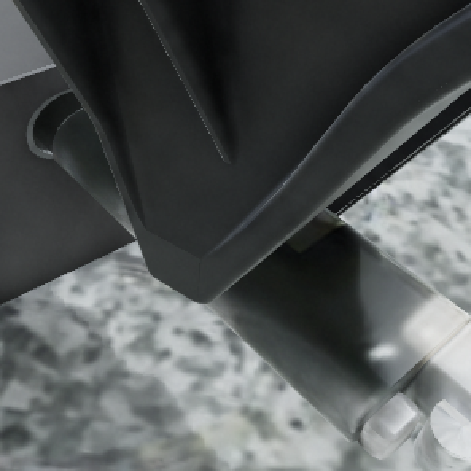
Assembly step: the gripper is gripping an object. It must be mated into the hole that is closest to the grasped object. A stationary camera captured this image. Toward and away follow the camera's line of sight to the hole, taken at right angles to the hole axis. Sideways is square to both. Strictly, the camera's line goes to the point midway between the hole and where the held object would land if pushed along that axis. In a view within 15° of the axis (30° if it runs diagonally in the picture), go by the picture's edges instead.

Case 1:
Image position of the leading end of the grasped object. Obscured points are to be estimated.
(103, 119)
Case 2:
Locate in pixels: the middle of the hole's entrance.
(94, 112)
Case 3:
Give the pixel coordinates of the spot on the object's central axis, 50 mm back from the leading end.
(316, 298)
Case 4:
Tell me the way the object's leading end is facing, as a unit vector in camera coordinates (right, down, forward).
[-0.63, -0.53, 0.57]
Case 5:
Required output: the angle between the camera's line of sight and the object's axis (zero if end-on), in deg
53 degrees
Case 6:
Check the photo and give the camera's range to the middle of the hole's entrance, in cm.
14.7 cm
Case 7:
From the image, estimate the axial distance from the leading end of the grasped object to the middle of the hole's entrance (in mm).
2.8 mm
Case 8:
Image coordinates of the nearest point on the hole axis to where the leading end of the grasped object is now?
(102, 120)
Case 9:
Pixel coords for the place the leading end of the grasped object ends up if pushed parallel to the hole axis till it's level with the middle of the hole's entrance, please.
(94, 112)
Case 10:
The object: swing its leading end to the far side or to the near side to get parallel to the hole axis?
Far side
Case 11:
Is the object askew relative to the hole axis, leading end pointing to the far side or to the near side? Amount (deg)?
Near side, 5 degrees
